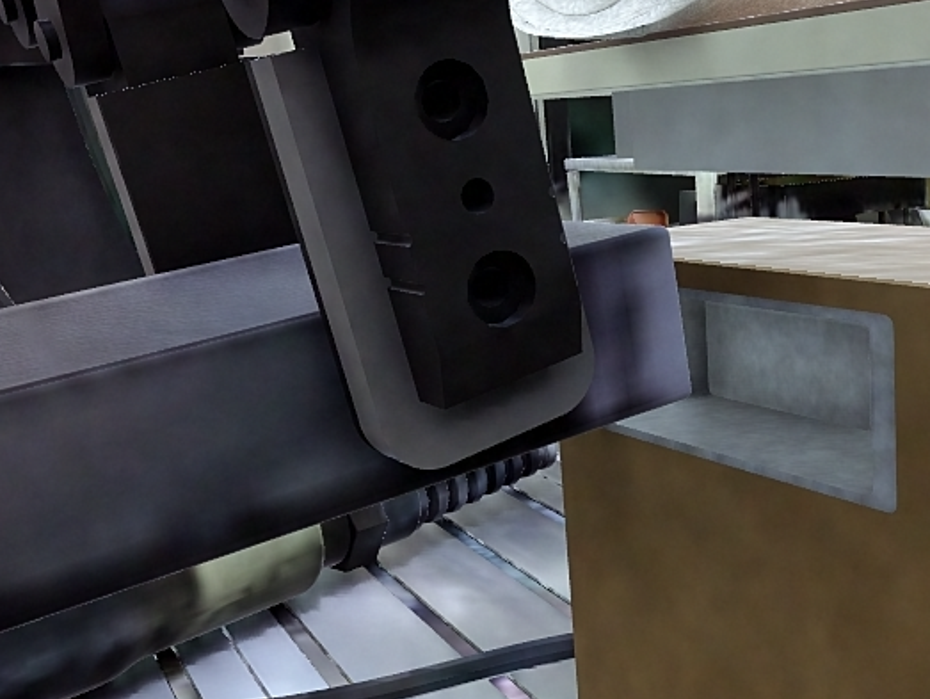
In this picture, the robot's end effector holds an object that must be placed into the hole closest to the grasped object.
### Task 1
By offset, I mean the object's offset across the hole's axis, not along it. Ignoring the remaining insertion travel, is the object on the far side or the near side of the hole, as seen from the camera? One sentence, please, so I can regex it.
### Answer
It is on the near side.
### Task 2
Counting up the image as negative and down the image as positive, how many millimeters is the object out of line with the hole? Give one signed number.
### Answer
-14.6 mm
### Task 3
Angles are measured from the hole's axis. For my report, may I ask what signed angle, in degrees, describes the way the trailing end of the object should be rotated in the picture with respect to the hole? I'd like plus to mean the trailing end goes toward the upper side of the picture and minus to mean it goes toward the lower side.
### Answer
+6°
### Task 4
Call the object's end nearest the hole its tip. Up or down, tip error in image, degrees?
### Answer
Up 6°
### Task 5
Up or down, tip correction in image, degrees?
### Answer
Down 6°
